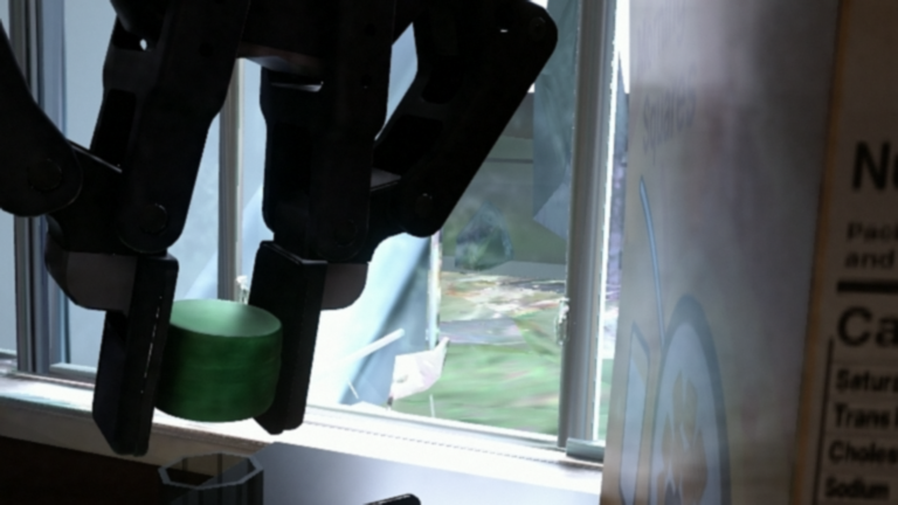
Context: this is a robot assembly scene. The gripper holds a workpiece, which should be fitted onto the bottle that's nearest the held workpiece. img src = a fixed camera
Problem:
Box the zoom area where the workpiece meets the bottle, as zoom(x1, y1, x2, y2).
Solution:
zoom(70, 185, 390, 505)
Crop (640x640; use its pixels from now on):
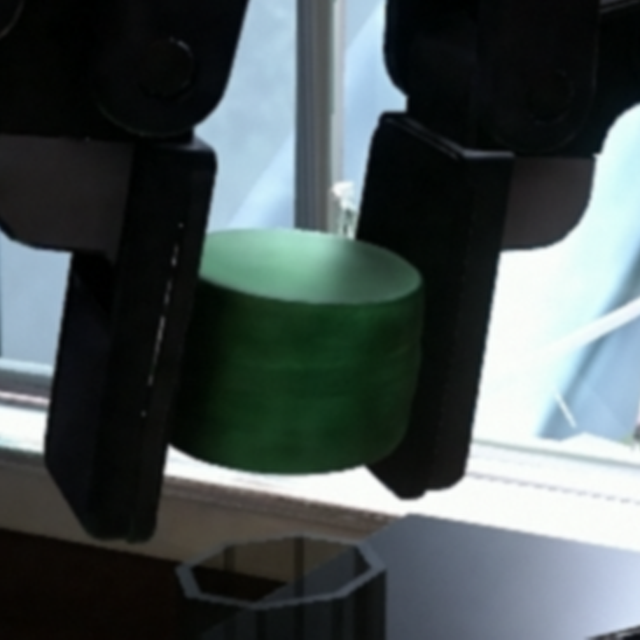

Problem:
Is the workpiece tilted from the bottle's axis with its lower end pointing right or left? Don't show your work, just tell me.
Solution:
left

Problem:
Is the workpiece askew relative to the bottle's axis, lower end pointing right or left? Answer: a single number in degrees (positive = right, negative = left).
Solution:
-7

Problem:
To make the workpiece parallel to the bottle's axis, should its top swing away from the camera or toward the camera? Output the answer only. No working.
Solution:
away

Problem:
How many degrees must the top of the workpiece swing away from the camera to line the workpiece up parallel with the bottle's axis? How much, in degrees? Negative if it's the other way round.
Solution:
8

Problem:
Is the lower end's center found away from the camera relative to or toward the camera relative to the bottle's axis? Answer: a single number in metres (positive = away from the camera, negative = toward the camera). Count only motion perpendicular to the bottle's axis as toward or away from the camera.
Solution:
0.000

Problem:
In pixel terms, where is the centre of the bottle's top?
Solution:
(281, 567)

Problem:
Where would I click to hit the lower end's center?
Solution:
(277, 426)

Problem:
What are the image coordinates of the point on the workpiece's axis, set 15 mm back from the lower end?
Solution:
(296, 286)

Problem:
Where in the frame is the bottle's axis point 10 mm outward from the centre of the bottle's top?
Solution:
(282, 473)

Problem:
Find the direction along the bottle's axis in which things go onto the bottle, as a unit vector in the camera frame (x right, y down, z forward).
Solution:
[-0.04, 0.99, 0.11]

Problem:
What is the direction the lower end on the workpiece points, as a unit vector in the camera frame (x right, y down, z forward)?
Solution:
[-0.18, 0.96, 0.20]

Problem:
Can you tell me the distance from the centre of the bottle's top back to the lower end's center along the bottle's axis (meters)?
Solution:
0.015 m

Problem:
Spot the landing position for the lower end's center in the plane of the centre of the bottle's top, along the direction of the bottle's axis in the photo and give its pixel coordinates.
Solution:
(276, 568)

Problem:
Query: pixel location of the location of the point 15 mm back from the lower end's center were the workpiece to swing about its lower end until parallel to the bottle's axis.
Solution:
(278, 281)
